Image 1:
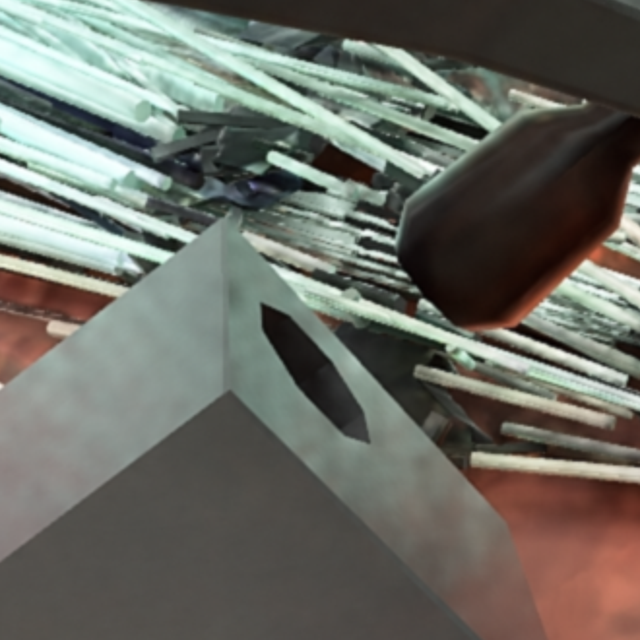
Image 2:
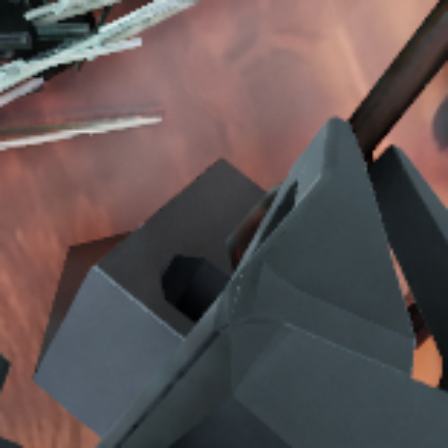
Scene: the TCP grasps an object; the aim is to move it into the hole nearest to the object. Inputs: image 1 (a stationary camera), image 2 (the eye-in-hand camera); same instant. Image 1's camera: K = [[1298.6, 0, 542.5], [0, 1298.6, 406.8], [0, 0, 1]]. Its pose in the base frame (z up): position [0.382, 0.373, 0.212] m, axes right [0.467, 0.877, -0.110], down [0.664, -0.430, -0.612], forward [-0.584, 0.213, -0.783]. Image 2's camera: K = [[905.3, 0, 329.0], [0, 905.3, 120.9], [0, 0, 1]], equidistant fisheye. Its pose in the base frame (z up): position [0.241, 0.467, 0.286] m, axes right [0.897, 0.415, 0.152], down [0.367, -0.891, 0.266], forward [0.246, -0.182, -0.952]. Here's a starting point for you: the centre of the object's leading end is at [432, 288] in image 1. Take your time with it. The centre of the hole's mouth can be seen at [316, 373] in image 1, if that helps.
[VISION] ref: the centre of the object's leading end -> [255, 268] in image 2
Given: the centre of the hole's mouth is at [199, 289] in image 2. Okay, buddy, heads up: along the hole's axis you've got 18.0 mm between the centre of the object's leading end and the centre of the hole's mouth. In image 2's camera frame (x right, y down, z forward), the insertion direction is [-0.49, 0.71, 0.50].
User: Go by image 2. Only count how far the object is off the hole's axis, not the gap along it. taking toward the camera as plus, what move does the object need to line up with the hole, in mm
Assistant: -3.8 mm
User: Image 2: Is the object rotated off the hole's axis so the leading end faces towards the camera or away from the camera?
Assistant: away
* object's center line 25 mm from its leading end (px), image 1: [609, 135]
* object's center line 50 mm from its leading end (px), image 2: [378, 113]
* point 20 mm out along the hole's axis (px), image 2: [237, 233]
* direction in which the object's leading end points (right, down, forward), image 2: [-0.49, 0.65, 0.58]
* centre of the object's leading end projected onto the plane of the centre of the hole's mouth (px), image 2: [220, 317]
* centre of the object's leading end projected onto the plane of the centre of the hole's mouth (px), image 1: [302, 385]
